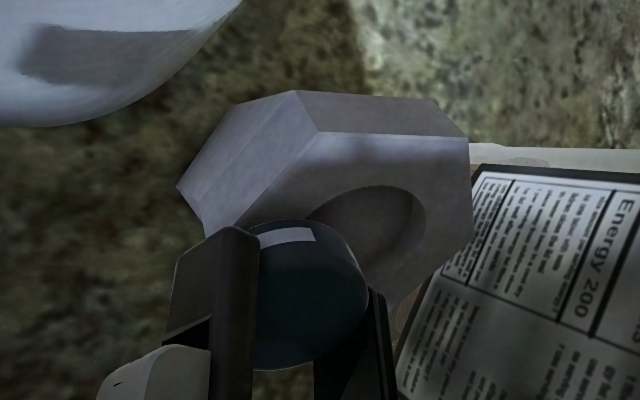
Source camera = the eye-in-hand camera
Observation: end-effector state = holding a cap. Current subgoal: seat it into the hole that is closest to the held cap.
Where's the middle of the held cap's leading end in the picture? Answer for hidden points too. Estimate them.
[278, 278]
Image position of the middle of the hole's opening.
[357, 245]
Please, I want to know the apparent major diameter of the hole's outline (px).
151 px
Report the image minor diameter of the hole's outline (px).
95 px
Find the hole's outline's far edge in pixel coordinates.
[371, 286]
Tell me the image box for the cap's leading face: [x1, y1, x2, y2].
[200, 218, 351, 329]
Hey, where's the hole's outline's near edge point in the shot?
[341, 194]
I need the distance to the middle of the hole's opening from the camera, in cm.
13.3 cm
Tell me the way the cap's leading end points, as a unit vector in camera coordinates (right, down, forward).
[-0.28, -0.59, 0.76]
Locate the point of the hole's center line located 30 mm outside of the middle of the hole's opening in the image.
[406, 338]
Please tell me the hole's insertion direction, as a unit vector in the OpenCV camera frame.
[-0.31, -0.63, 0.71]
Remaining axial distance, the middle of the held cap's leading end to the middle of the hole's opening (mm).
4.2 mm
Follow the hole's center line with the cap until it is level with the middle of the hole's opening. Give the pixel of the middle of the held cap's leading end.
[274, 266]
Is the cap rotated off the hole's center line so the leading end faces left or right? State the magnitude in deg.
right, 1°
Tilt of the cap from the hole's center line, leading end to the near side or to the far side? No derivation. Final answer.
far side
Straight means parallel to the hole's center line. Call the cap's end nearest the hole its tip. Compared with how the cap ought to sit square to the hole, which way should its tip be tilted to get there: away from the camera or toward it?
Toward it
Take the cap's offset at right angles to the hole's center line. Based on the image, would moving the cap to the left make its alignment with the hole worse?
Yes
